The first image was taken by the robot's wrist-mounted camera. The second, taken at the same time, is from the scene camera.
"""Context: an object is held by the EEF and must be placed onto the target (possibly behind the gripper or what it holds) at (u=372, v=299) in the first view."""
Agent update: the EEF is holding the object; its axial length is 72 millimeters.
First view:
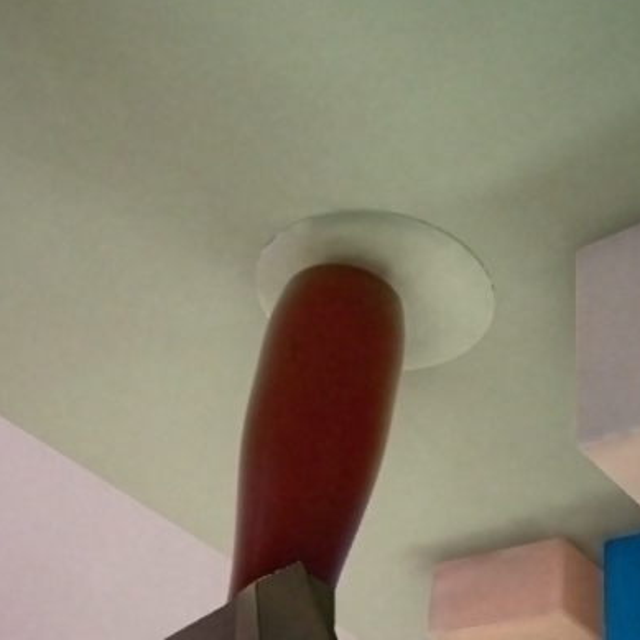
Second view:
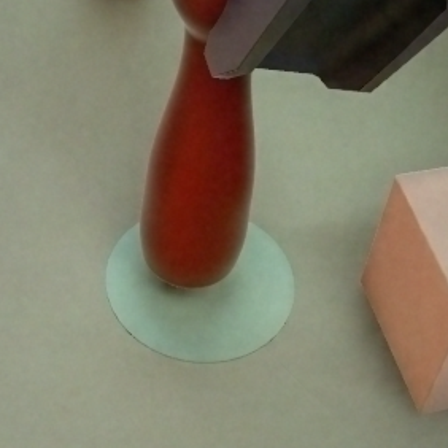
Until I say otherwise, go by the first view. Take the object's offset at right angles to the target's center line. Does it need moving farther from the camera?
Yes.
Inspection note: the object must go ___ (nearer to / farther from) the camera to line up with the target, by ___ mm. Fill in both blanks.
Farther from, 2 mm
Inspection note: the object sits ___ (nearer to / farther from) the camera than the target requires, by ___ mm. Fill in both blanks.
Nearer to, 2 mm
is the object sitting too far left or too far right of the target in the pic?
too far left
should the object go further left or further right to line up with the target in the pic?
further right
